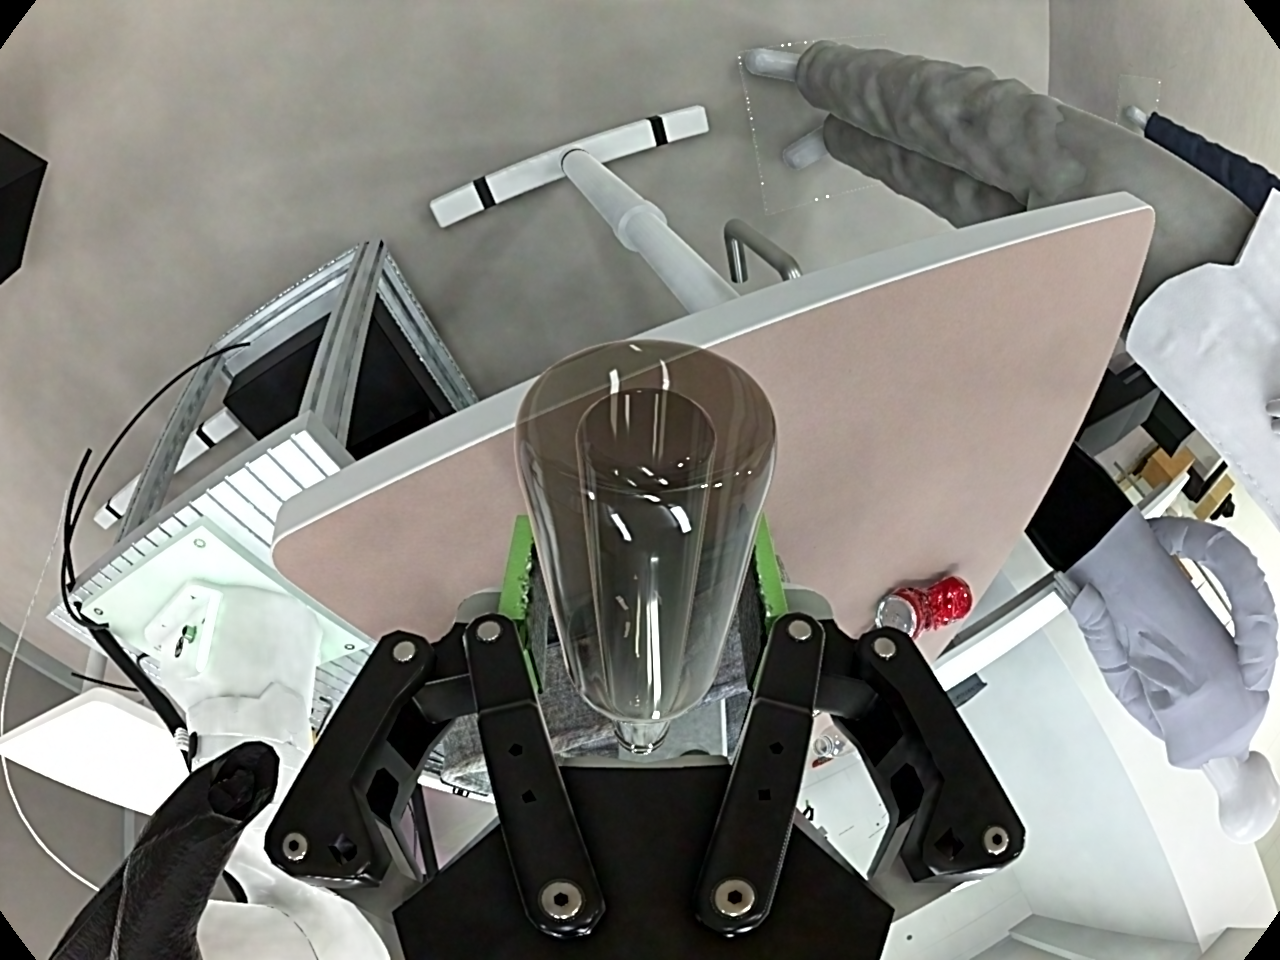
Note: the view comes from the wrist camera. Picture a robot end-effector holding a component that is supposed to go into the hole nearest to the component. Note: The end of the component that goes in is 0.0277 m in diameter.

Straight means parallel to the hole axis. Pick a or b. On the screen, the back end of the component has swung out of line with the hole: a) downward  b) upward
b
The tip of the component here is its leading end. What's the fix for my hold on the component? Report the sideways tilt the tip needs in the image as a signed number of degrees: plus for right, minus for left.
13.3°
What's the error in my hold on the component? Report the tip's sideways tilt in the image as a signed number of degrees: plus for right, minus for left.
-13.3°
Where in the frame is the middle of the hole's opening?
[688, 764]
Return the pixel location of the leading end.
[641, 731]
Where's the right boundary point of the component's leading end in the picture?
[667, 731]
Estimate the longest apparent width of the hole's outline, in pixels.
48 px
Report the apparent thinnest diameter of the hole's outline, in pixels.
45 px
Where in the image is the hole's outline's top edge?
[688, 742]
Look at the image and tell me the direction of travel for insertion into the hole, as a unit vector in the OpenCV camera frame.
[0.23, 0.61, 0.76]
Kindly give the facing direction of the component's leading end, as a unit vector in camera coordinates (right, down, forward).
[0.00, 0.70, 0.72]
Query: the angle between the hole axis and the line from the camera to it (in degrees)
11.4°
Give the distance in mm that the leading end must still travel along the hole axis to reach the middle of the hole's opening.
Hard to tell from nearly end-on: about 111 to 151 mm. A side view would help.
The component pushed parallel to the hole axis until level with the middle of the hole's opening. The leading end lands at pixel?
[682, 765]
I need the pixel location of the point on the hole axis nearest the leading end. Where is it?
[649, 730]
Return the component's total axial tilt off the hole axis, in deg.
14.5°
